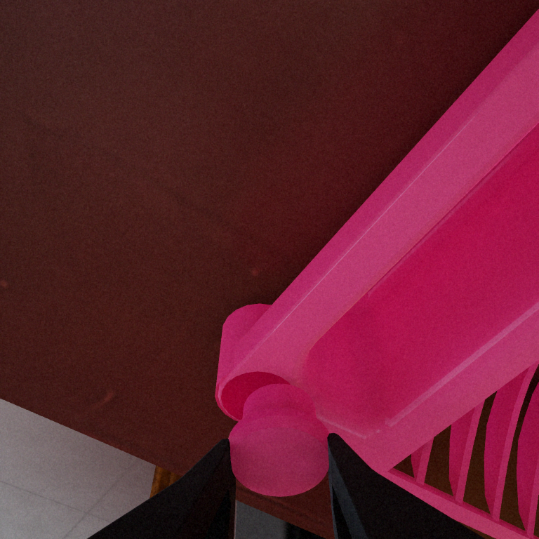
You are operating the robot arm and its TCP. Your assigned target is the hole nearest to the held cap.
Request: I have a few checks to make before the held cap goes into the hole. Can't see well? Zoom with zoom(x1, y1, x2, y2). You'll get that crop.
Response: zoom(170, 309, 400, 539)
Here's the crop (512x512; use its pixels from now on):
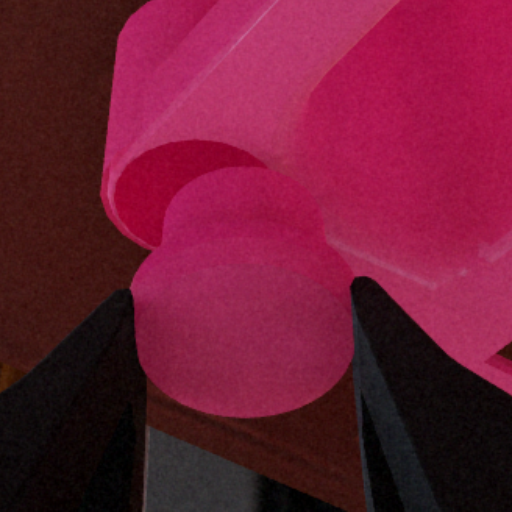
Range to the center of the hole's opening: 18.1 cm
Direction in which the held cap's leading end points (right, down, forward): [0.01, -0.49, 0.87]
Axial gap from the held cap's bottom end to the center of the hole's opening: 7.2 mm
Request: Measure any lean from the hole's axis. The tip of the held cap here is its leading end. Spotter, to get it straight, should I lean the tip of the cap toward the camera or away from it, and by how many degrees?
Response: Toward the camera, 5°
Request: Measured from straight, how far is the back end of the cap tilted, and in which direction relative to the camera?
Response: 5°, toward the camera
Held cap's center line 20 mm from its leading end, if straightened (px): (245, 353)
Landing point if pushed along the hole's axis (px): (242, 188)
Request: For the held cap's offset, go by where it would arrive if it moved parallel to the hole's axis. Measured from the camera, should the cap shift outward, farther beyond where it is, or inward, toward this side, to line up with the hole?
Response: Outward
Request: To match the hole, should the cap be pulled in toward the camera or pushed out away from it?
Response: Pushed out
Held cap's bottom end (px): (243, 228)
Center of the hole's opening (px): (197, 199)
